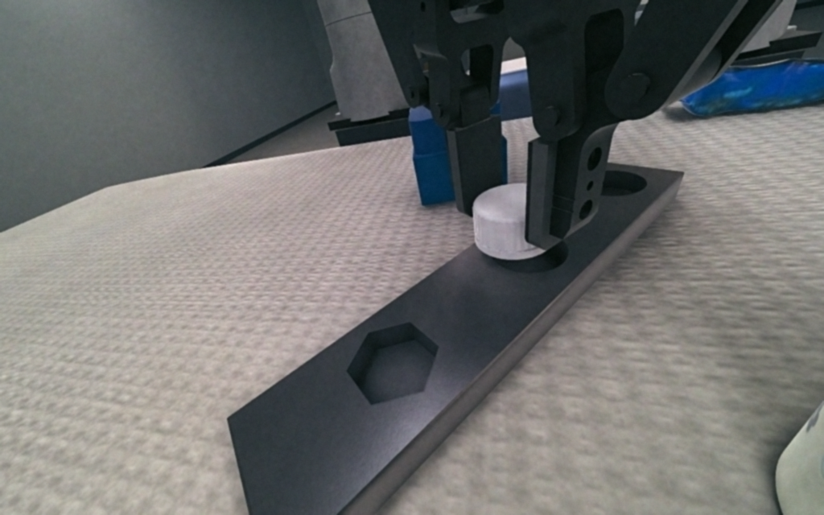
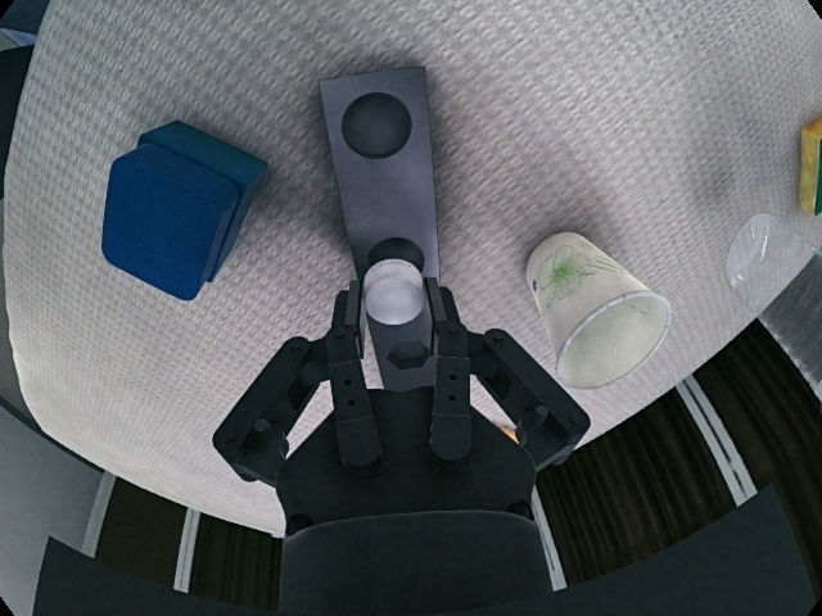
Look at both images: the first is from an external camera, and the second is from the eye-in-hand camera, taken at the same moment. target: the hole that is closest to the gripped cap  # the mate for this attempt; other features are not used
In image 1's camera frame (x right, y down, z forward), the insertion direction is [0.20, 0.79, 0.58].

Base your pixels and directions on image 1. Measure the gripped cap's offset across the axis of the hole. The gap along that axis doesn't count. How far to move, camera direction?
4.2 mm away from the camera.
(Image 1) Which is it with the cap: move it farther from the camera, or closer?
Move it farther from the camera, 4.2 mm.
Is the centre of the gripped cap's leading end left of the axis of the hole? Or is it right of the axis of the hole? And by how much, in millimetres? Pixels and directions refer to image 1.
left, 6.1 mm
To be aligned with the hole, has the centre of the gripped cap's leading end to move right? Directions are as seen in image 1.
yes
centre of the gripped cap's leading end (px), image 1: [513, 237]
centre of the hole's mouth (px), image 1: [527, 249]
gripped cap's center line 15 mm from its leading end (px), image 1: [512, 205]
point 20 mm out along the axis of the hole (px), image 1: [529, 210]
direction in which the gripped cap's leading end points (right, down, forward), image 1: [0.21, 0.79, 0.57]
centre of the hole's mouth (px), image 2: [395, 263]
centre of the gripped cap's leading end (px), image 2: [393, 283]
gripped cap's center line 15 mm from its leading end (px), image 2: [393, 299]
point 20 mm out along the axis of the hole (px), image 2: [397, 283]
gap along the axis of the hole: 9.5 mm
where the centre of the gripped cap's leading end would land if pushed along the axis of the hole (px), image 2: [392, 273]
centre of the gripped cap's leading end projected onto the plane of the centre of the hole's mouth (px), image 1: [513, 254]
